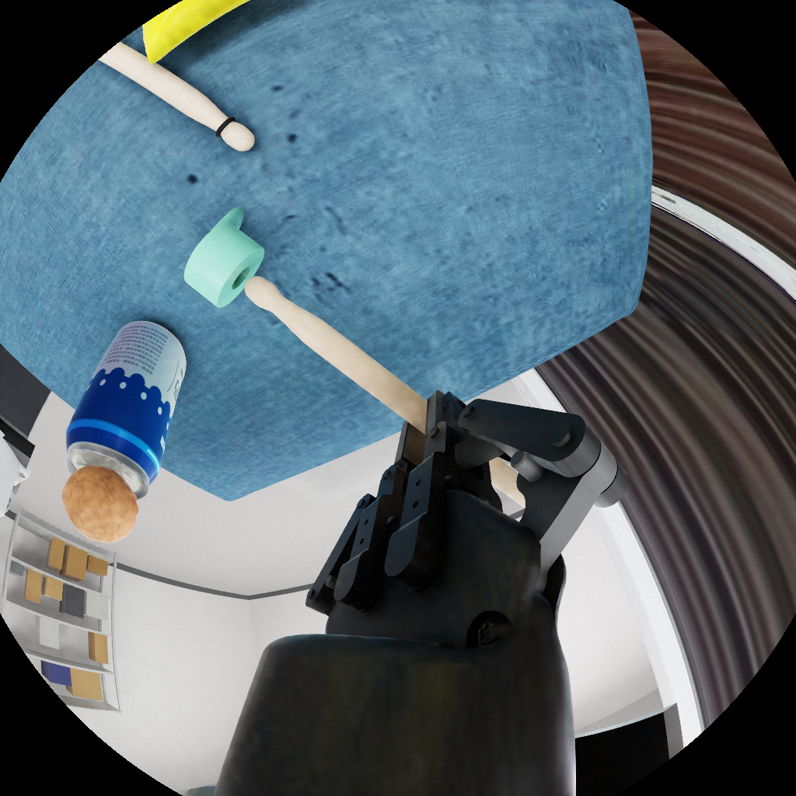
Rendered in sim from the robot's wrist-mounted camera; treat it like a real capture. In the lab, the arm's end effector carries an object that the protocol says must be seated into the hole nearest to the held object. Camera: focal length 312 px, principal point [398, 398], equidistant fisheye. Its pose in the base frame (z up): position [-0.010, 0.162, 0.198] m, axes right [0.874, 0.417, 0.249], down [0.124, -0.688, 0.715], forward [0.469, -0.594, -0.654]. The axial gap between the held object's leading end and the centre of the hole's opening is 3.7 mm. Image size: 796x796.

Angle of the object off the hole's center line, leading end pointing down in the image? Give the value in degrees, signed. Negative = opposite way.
0
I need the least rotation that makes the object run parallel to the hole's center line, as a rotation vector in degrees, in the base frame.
[4, 7, -4]
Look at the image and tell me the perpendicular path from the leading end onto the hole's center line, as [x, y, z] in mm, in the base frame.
[-0.6, 0.3, 1.5]
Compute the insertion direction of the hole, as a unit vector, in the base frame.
[-0.88, 0.29, -0.37]
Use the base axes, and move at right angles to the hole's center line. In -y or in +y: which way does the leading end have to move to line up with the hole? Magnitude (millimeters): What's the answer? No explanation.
0.3 mm +y
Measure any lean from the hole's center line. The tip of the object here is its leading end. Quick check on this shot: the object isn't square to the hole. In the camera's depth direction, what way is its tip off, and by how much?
Away from the camera, 8°
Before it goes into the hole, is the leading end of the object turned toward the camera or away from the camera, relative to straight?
away
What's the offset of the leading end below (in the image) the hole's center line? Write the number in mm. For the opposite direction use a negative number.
-0.7
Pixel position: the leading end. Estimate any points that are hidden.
[247, 281]
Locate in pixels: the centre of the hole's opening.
[241, 278]
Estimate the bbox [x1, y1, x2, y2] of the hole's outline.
[231, 266, 250, 289]
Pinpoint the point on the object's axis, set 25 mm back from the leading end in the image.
[284, 309]
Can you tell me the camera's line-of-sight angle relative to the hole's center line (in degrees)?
74
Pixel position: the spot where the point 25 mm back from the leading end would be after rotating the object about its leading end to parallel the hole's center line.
[284, 310]
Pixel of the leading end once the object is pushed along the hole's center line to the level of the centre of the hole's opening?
[242, 277]
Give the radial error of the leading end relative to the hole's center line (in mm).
1.7
